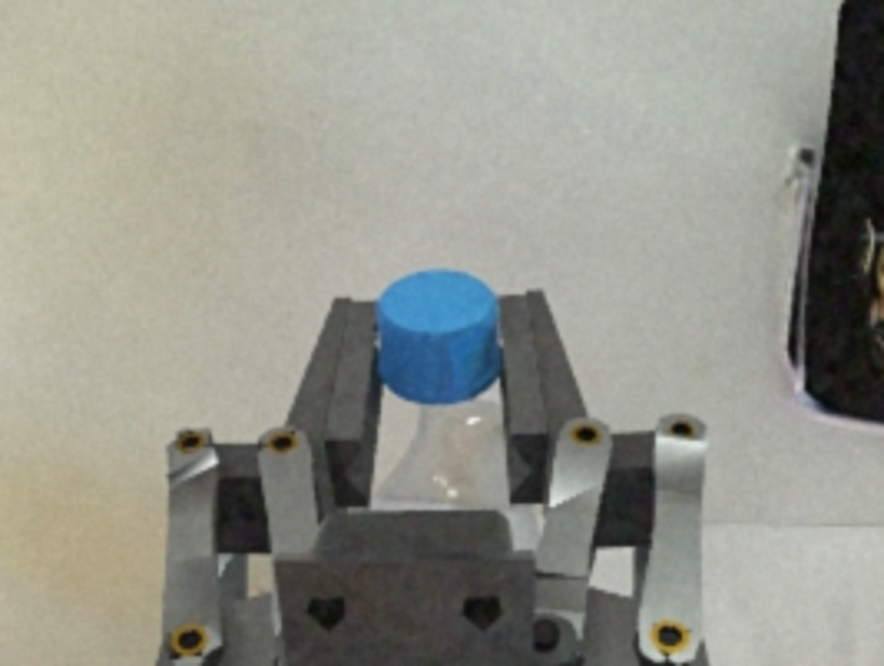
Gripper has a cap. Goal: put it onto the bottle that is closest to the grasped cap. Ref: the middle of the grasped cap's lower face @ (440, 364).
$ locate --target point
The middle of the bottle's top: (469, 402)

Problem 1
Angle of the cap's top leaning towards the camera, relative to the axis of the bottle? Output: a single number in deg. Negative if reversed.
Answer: 22
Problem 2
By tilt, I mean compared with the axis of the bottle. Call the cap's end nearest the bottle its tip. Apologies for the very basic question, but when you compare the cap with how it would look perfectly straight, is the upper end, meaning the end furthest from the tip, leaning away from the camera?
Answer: No
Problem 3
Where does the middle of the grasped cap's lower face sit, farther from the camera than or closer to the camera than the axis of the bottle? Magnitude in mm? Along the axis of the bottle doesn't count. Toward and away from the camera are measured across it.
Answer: Hard to tell from this view: probably between 5 mm farther and 16 mm farther. I'd look again from closer, or from another side.
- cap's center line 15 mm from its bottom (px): (437, 318)
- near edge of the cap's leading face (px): (437, 405)
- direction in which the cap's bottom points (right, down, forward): [0.07, 0.82, 0.57]
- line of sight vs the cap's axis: 51 deg
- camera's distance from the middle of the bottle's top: 20.0 cm
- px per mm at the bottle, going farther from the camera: 1.3
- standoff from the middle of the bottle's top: 7 mm
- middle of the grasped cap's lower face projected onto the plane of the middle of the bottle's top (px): (437, 390)
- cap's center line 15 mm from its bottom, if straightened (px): (445, 309)
